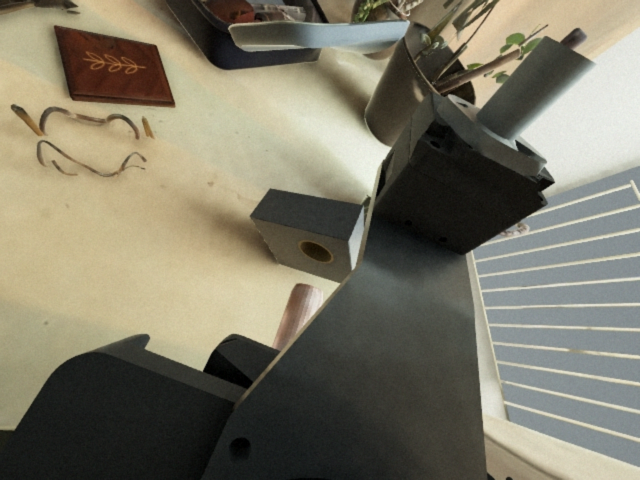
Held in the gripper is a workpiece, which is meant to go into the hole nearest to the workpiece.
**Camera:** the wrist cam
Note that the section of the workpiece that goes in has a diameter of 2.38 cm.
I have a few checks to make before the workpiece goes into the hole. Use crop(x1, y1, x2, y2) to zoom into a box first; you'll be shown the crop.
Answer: crop(250, 230, 390, 370)
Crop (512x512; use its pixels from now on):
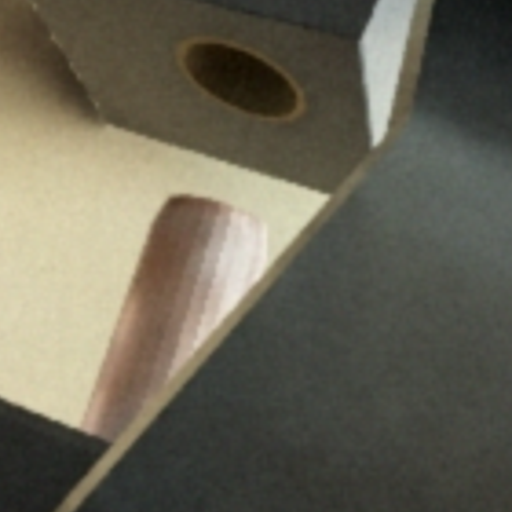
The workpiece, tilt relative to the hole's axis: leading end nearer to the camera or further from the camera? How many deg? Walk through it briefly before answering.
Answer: If it were straight, the workpiece would be seen about 73° from end-on
It's seen about 75° from end-on
Its back end leans 75 - 73 = 2° further from the camera, so its leading end points nearer to the camera
=> Nearer, 2 degrees
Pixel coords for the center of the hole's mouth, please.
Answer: (239, 81)
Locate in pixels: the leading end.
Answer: (216, 214)
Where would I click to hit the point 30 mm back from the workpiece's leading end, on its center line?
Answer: (170, 373)
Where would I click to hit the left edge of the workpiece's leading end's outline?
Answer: (164, 198)
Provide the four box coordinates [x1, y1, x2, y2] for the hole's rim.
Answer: [183, 42, 297, 116]
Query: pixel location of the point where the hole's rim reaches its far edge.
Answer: (229, 104)
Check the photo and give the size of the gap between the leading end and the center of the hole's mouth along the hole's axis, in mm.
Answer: 28.7 mm
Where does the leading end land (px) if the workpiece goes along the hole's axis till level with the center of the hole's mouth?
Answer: (271, 95)
